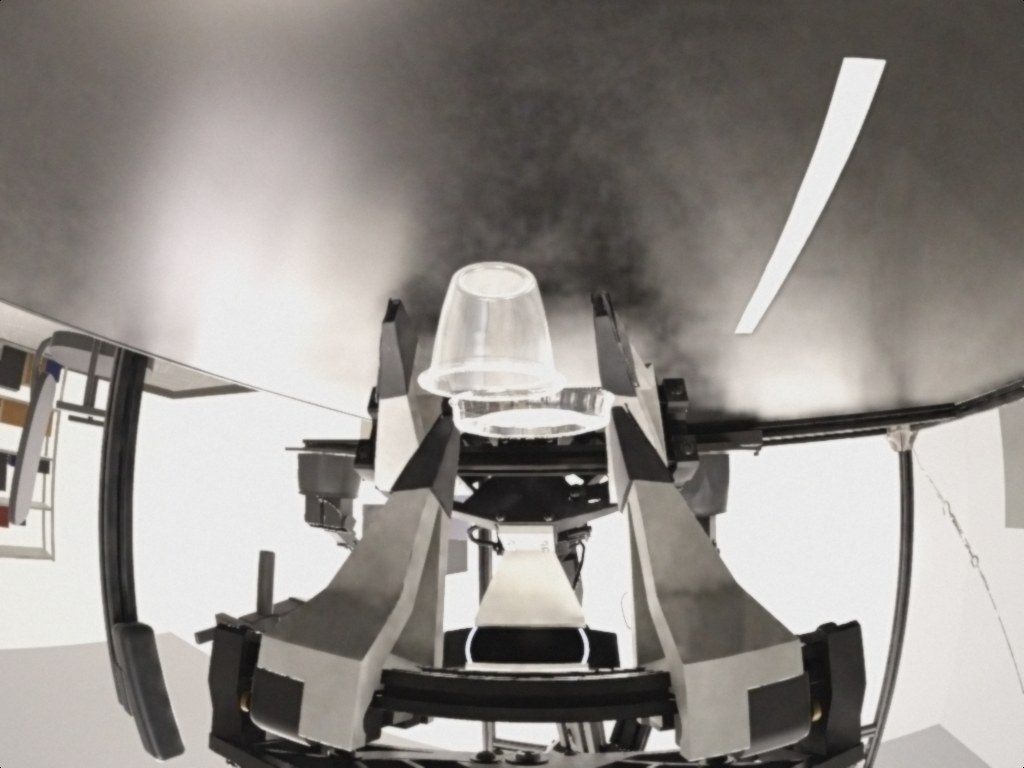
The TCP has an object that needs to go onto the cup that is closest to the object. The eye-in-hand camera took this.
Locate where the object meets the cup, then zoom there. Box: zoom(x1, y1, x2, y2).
zoom(300, 220, 660, 580)
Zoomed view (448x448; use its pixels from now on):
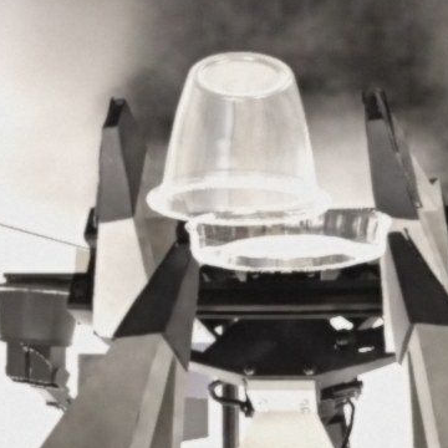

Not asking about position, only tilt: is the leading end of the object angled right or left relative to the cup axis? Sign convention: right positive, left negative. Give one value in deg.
-1

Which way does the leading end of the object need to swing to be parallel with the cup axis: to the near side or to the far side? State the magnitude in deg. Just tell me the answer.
near side, 1°

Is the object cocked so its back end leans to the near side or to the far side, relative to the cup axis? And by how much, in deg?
near side, 1°

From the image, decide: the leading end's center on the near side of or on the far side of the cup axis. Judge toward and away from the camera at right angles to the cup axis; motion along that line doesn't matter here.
near side

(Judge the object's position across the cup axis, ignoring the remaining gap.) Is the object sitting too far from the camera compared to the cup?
No
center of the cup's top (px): (238,208)
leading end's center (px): (288,227)
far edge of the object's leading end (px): (284,245)
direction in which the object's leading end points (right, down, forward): [-0.02, -0.97, 0.24]
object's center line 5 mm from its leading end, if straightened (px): (288,248)
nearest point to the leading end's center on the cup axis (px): (238,230)
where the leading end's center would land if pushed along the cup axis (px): (288,204)
